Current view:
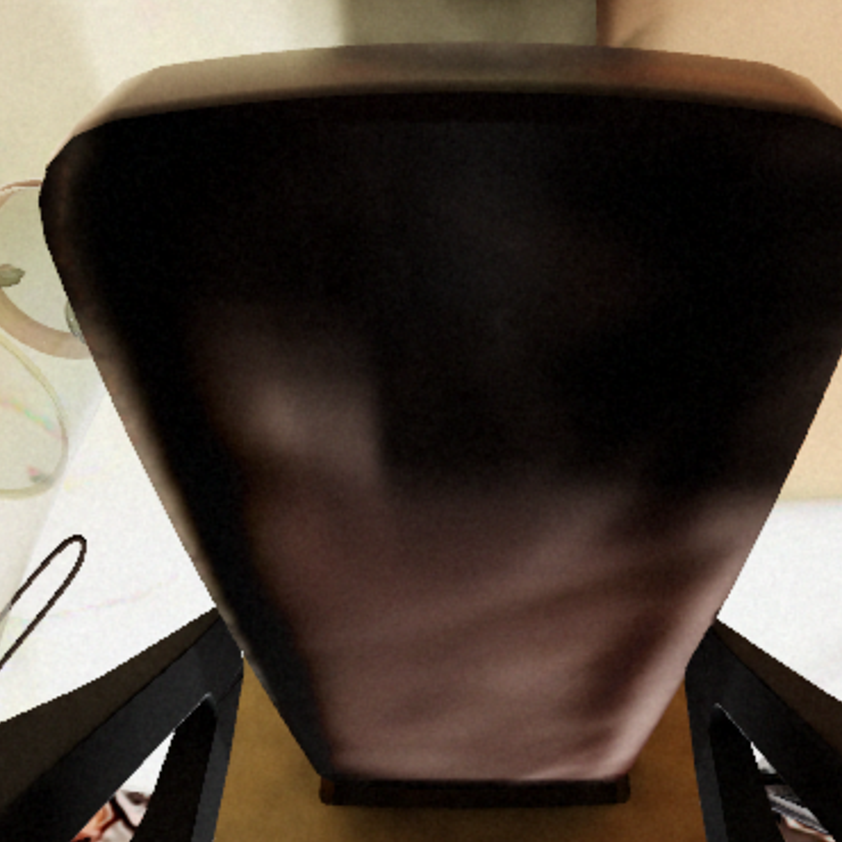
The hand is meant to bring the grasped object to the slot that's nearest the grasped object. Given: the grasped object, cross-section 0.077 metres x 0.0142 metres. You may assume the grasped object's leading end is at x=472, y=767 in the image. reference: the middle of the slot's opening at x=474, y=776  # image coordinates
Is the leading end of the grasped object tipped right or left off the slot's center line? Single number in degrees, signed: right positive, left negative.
0
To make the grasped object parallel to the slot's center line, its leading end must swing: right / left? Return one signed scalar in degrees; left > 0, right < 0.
0
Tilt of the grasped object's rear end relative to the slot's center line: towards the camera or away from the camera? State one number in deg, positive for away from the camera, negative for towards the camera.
-2
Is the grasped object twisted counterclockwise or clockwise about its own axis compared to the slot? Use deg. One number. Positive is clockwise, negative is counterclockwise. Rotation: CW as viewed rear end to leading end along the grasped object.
0
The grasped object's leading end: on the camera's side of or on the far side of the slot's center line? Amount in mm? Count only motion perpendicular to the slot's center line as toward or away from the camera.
2.0 mm to the far side
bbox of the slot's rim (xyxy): [318, 740, 631, 804]
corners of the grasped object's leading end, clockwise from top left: x=349, y=739, x=596, y=740, x=600, y=789, x=345, y=788
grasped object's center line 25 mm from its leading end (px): x=471, y=734
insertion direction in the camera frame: [-0.01, 0.68, 0.73]
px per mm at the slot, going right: 3.9
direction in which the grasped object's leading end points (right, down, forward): [-0.01, 0.66, 0.75]
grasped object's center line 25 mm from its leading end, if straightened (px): x=471, y=731
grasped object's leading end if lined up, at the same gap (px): x=474, y=774
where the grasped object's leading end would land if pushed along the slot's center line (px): x=472, y=769
